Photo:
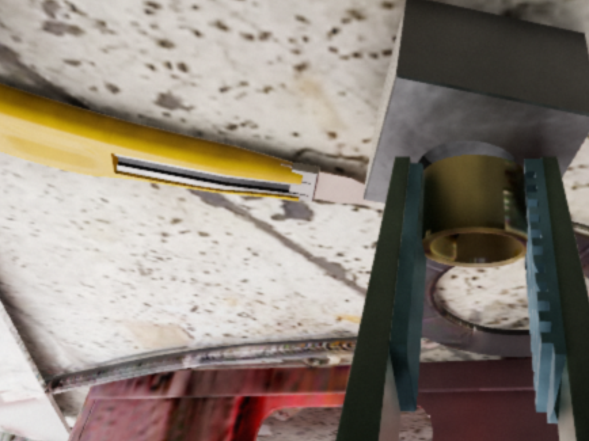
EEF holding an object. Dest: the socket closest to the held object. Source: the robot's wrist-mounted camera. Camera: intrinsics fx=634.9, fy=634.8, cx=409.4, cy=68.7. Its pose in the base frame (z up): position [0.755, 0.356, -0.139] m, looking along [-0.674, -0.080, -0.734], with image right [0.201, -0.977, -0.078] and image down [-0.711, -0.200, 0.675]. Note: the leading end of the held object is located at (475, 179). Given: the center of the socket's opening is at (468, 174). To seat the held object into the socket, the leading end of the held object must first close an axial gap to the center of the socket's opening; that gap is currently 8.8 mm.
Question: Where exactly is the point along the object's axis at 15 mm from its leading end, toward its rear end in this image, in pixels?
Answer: (476, 240)

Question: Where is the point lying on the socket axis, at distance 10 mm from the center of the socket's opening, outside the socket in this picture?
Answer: (468, 206)

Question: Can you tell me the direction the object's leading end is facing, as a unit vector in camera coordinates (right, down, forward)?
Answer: [0.05, -0.81, 0.58]

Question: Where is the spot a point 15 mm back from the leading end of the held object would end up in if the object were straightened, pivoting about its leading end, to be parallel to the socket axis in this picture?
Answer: (475, 233)

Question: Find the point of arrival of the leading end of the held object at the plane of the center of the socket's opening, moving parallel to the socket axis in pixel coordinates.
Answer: (475, 151)

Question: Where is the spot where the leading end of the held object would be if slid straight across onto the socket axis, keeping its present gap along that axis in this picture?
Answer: (468, 202)

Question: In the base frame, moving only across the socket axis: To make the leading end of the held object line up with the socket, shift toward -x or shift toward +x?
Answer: -x

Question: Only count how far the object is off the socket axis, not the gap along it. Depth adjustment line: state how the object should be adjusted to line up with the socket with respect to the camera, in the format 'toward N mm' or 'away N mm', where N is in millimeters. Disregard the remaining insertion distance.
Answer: away 9.3 mm

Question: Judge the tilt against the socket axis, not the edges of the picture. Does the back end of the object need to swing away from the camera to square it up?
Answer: No

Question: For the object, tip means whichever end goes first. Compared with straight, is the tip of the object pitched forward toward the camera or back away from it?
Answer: The tip is pitched forward toward the camera.

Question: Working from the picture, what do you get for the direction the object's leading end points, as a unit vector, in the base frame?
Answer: [0.19, 0.07, -0.98]

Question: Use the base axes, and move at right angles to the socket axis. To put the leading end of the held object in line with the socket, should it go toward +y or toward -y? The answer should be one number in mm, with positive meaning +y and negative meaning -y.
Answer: -0.9

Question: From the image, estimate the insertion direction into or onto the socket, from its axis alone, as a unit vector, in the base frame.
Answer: [0.00, 0.00, -1.00]

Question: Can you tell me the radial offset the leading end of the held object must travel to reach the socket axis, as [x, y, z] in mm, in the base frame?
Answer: [-9.4, -0.9, 0.0]

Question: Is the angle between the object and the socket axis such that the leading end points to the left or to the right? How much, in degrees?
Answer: left, 1 degree
